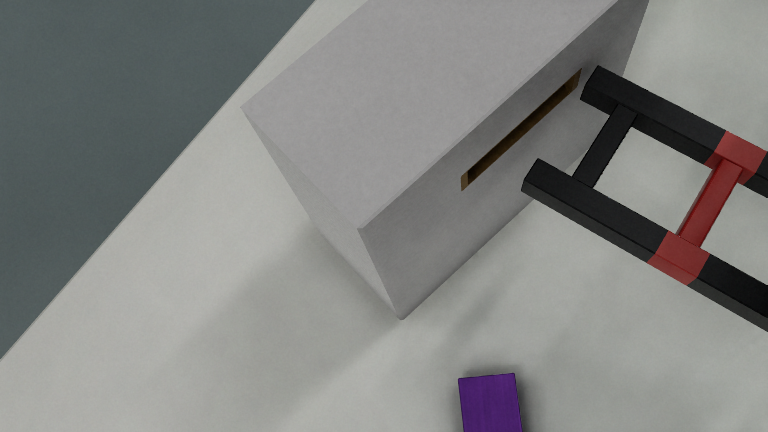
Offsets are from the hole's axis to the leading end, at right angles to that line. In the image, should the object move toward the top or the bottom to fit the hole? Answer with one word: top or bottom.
bottom

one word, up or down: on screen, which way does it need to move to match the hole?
down

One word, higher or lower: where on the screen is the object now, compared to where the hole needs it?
higher

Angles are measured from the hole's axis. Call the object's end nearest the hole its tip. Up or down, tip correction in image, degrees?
Up 12.0°

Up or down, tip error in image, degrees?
Down 12.0°

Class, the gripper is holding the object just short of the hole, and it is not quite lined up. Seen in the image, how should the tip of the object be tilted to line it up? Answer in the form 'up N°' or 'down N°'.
up 12.0°

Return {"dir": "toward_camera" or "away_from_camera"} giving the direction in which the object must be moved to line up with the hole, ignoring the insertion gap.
{"dir": "toward_camera"}

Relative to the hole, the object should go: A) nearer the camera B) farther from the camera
A

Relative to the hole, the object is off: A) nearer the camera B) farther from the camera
B

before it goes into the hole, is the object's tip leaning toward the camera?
yes

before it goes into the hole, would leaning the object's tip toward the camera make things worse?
yes
